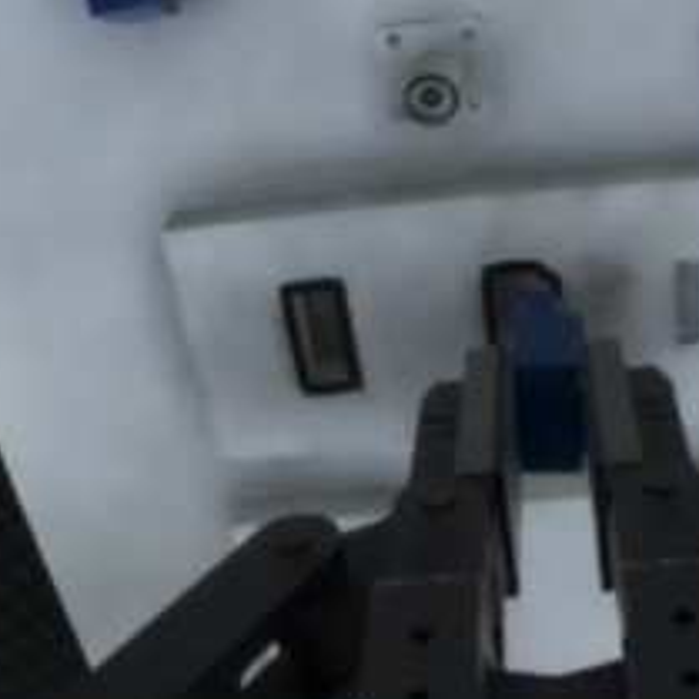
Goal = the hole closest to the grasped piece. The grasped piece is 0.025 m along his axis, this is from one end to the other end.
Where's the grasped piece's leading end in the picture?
(543, 336)

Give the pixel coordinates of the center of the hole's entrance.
(525, 319)

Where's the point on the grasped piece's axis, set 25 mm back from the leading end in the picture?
(549, 420)

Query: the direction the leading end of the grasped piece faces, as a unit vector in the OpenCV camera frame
[-0.03, -0.58, 0.81]

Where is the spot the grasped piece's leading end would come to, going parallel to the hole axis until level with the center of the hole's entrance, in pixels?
(542, 319)

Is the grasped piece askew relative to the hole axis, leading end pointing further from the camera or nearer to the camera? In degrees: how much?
Nearer, 1°

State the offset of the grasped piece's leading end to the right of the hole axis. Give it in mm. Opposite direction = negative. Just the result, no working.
3.0

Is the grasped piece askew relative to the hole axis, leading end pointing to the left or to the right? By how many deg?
Right, 1°
